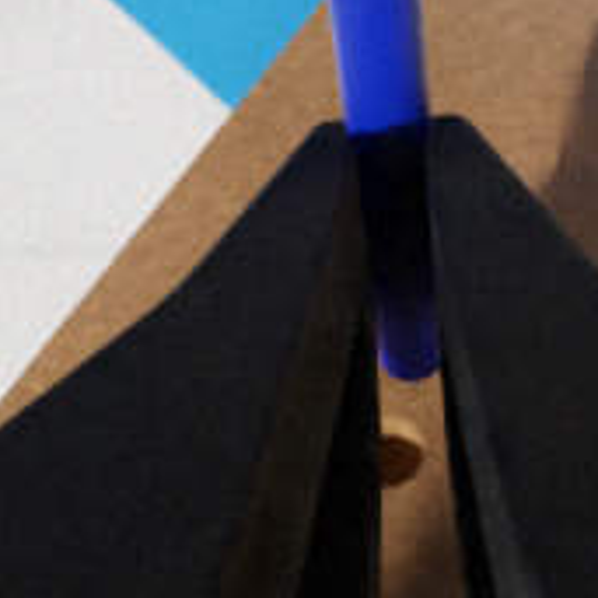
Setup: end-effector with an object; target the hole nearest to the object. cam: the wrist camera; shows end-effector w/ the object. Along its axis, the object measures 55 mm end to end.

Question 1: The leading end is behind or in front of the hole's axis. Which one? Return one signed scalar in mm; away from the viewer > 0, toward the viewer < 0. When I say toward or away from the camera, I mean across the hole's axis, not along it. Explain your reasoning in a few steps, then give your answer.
Leading end at (412, 353), hole at (384, 451)
Gap along the axis ≈ 14.4 mm
Pushed straight in, it lands at (423, 431)
Its miss has a component of 13.3 px away from the viewer
Scale that way ≈ 9.13 px/mm
Offset = 13.3 / 9.13 = 1.5 mm
Final answer: 1.5
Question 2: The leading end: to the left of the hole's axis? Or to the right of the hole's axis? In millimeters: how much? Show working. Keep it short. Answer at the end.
Leading end at (412, 353), hole at (384, 451)
Gap along the axis ≈ 14.4 mm
Pushed straight in, it lands at (423, 431)
Its miss has a component of 42.0 px to the right
Scale that way ≈ 10.31 px/mm
Offset = 42.0 / 10.31 = 4.1 mm
Final answer: right, 4.1 mm
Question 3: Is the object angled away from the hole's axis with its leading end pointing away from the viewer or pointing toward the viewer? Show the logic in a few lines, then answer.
If it were straight, the object would be seen about 32° from end-on
It's seen about 36° from end-on
Its back end leans 36 - 32 = 4° away from the viewer, so its leading end points toward the viewer
Final answer: toward
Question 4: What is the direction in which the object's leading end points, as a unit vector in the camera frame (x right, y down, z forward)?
[0.06, 0.61, 0.79]
